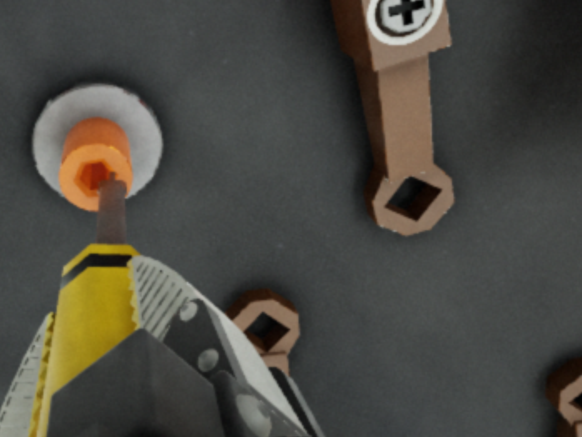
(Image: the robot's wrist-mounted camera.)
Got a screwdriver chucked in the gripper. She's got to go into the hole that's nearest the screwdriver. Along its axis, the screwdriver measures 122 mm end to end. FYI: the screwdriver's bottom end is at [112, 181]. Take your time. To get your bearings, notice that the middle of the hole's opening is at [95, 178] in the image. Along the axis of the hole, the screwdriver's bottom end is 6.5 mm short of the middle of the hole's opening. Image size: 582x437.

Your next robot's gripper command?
Shift the screwdriver 0.0062 m left and 0.0016 m to the far side. Then push it straight in.
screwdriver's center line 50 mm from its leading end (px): [110, 253]
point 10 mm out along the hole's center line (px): [95, 189]
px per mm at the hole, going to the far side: 2.4
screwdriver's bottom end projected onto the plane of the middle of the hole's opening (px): [112, 174]
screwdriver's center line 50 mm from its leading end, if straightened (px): [114, 254]
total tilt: 1°
